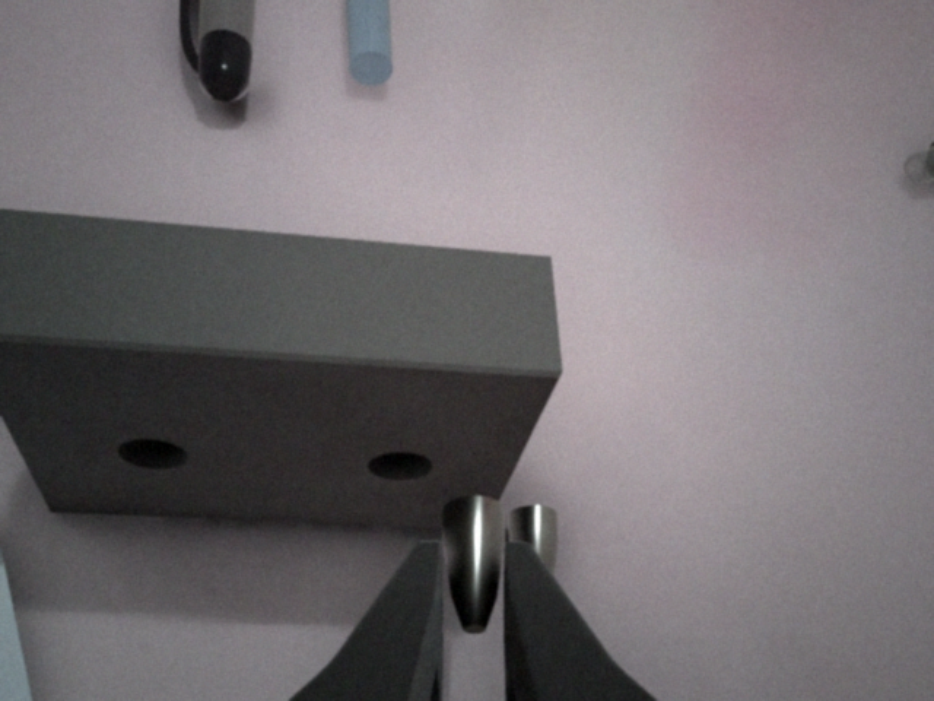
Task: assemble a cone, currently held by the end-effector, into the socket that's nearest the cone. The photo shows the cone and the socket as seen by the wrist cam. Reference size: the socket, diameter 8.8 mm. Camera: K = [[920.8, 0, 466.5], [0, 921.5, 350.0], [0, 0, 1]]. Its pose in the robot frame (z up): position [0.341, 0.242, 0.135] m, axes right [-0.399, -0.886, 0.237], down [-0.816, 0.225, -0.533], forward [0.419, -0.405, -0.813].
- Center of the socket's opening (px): (400, 466)
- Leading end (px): (473, 508)
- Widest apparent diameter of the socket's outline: 64 px
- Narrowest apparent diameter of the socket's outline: 28 px
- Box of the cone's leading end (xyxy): [442, 493, 504, 522]
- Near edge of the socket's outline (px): (399, 451)
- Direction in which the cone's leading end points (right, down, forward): [-0.01, -0.79, 0.61]
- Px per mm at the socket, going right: 7.4
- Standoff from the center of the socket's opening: 7 mm
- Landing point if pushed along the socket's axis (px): (471, 457)
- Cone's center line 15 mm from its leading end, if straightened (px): (477, 625)
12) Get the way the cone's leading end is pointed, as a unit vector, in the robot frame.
[0.90, -0.42, -0.08]
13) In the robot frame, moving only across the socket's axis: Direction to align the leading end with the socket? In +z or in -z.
-z
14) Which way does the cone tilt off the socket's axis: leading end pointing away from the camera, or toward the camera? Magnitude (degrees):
Away, 5°
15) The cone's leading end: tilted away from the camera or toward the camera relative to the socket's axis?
Away
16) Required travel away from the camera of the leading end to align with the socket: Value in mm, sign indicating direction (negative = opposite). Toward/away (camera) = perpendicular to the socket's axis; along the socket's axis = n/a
2
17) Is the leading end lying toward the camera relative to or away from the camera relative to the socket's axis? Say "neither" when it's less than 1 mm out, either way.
Toward
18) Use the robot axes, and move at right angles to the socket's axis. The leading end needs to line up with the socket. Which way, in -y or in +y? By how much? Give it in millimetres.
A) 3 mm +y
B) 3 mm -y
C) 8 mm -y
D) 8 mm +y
D
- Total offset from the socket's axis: 10 mm
